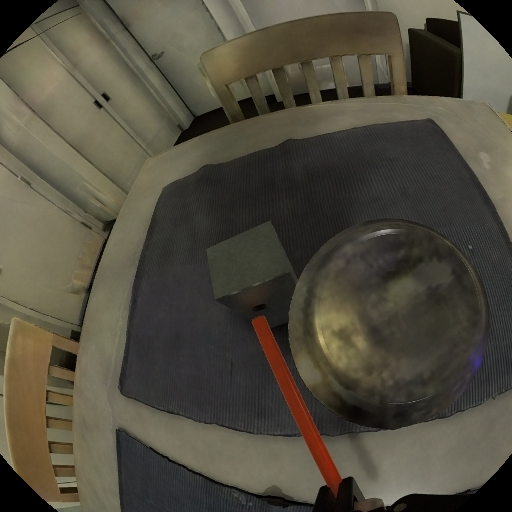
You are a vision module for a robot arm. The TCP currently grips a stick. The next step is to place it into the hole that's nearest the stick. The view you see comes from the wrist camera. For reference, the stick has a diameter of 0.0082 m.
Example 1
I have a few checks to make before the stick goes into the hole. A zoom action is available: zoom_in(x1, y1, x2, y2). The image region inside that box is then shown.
zoom_in(190, 260, 290, 360)
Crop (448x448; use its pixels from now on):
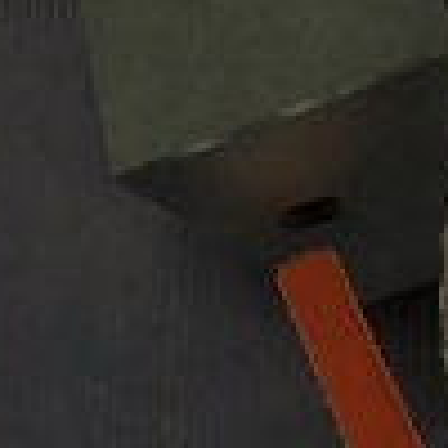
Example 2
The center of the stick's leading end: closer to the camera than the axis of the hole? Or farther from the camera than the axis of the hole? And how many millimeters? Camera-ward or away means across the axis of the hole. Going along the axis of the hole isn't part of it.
farther, 0.3 mm
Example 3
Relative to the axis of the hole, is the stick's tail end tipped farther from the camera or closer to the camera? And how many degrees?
closer, 4 degrees
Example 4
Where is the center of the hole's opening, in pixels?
(310, 214)
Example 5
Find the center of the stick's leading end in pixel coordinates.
(305, 264)
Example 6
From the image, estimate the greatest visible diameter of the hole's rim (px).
80 px
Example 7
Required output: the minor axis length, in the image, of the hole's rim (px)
26 px
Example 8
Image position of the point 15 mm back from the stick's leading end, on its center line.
(350, 368)
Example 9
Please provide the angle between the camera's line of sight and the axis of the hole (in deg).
71 degrees
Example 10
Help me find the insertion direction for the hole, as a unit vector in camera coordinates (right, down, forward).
[-0.25, -0.81, 0.53]
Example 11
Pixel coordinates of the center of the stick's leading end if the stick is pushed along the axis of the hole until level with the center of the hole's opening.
(292, 220)
